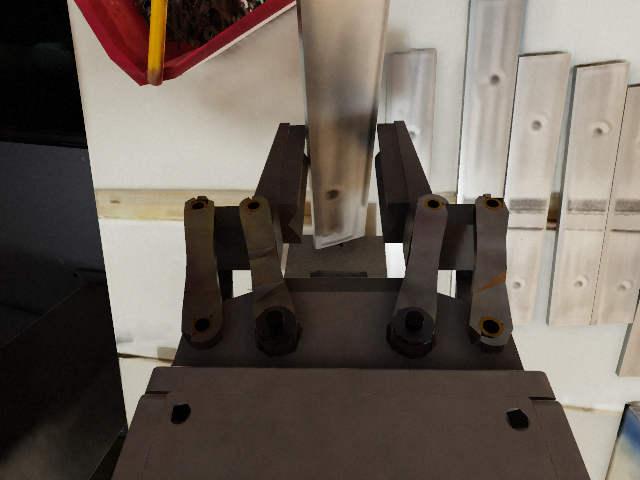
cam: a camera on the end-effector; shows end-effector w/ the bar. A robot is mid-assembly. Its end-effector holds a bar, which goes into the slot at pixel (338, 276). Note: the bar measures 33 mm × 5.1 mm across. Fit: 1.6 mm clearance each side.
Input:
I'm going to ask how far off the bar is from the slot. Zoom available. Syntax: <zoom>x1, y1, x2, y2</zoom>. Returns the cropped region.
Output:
<zoom>210, 30, 480, 300</zoom>
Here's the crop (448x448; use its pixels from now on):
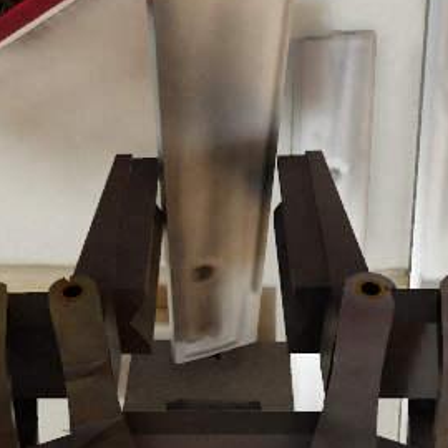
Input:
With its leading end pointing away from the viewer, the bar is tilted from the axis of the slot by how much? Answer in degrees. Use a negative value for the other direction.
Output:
+9
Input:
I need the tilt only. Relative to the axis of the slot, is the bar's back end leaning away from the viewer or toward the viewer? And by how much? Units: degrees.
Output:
toward, 9°
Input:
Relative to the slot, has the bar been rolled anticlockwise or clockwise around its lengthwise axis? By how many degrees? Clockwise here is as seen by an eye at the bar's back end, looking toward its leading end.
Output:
anticlockwise, 21°
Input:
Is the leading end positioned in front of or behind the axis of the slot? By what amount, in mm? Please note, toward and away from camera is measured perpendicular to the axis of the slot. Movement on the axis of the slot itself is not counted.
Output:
behind, 18.9 mm
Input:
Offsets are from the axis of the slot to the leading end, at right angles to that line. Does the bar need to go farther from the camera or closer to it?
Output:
Closer to the camera, by 18.9 mm.
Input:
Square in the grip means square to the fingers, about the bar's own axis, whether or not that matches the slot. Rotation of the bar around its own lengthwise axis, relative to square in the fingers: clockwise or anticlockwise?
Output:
anticlockwise
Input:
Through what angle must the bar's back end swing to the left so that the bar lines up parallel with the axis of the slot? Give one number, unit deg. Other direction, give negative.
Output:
+1
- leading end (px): [214, 348]
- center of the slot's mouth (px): [213, 408]
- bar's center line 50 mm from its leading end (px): [216, 259]
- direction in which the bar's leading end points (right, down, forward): [0.03, 0.58, 0.82]
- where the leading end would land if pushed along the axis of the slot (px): [214, 371]
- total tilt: 9°
